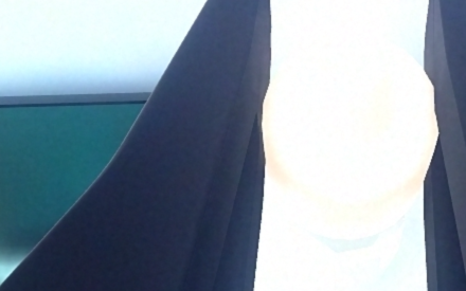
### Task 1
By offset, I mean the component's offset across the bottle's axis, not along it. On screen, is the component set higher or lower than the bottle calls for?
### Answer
higher
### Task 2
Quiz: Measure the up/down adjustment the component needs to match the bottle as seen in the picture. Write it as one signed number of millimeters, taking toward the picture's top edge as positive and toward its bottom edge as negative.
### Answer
-3.6 mm
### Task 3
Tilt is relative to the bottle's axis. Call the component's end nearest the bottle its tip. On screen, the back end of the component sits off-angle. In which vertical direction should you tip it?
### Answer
Up
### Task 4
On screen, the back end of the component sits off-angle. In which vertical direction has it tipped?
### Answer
Down
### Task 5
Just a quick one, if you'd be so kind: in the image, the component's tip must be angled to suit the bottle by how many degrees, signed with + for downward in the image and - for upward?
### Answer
+3°
